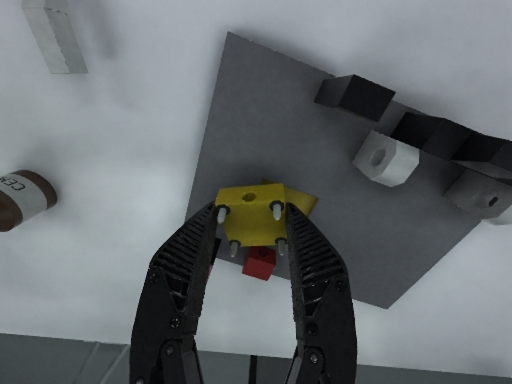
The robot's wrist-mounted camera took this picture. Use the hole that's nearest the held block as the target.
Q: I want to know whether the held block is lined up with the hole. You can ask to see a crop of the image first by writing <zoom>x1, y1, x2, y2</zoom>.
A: <zoom>160, 130, 360, 330</zoom>
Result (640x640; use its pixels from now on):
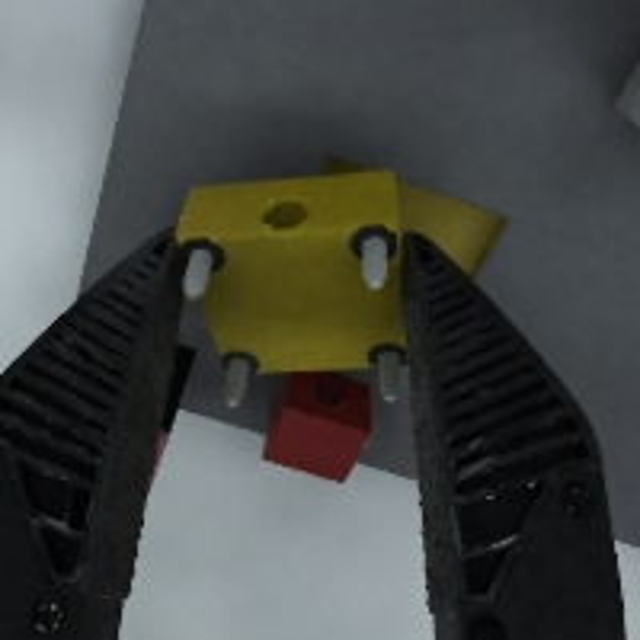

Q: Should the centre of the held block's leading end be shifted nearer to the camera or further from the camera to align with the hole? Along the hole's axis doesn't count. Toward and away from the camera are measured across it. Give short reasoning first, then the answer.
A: Leading end at (306, 250), hole at (383, 264)
Gap along the axis ≈ 6.9 mm
Pushed straight in, it lands at (308, 236)
Its miss has a component of 26.7 px nearer to the camera
Scale that way ≈ 3.34 px/mm
Offset = 26.7 / 3.34 = 8.0 mm
Answer: further

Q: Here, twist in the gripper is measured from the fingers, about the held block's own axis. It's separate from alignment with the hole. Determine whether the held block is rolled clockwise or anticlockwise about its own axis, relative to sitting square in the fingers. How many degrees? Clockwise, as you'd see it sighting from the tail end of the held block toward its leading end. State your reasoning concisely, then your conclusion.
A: Across its leading end, its midline runs from (216, 257) to (400, 244)
Square in the fingers, that would run from (214, 246) to (400, 254)
So it's rolled about 9° anticlockwise
Answer: anticlockwise, 9 degrees

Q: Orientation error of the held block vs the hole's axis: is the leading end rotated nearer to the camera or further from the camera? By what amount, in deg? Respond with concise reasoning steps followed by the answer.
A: Leading end at (306, 250)
30 mm back along its center line: (296, 349)
If it were straight, that would be at (297, 327)
The difference has a component of 23.9 px further from the camera
At about 3.86 px/mm, that's 23.9 / 3.86 = 6.2 mm
Its tail end leans asin(6.2 / 30) = 12° that way, so its leading end points nearer to the camera
Answer: nearer, 12 degrees

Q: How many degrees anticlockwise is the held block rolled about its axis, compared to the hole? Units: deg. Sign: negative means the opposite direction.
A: 27

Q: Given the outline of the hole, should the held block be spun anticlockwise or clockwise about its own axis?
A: clockwise

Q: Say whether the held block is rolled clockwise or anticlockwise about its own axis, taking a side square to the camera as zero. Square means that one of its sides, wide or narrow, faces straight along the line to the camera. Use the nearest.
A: anticlockwise

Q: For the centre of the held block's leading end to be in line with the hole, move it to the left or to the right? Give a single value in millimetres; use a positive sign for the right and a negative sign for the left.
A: 19.4

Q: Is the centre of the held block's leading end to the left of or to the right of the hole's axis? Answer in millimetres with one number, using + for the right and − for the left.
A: -19.4

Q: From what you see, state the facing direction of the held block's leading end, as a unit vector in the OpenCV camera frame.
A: [0.07, -0.62, 0.78]

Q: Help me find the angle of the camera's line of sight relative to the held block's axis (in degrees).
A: 43 degrees

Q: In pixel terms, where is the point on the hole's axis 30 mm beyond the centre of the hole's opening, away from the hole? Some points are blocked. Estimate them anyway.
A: (389, 339)

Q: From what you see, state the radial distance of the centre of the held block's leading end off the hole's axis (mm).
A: 21.0 mm
